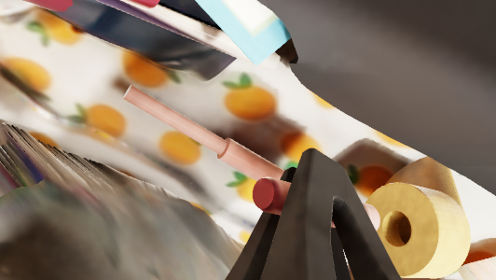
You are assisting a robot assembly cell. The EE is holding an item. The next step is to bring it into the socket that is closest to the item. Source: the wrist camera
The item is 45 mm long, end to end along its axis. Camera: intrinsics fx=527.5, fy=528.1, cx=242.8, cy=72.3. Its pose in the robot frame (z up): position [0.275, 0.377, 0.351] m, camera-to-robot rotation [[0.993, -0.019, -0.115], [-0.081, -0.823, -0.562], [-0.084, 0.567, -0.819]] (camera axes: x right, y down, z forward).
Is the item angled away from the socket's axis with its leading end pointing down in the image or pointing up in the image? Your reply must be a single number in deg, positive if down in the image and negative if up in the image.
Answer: 3.6
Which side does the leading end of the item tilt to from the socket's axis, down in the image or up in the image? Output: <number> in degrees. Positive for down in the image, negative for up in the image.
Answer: 3.6
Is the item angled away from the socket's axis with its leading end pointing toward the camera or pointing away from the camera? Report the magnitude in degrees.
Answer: toward, 0.6°
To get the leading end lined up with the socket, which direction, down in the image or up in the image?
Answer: down
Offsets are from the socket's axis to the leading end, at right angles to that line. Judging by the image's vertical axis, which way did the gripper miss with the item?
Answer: Up
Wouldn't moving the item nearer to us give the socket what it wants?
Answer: No
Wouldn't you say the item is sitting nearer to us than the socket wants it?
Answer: Yes
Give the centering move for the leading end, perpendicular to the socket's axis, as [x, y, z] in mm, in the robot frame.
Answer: [-2.1, -2.1, -0.1]
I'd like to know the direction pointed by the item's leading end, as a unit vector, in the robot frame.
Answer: [0.64, -0.66, -0.38]
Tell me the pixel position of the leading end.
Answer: (368, 219)
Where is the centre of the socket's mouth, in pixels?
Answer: (396, 228)
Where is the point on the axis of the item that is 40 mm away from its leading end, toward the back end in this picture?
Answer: (277, 196)
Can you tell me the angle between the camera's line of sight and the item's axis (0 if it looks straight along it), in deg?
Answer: 35.1°
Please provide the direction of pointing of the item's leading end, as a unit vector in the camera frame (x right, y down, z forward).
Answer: [0.72, 0.32, 0.61]
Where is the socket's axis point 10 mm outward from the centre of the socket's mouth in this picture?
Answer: (379, 226)
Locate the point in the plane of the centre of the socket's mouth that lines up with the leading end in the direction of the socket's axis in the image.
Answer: (403, 224)
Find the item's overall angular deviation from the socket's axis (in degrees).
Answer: 3.6°
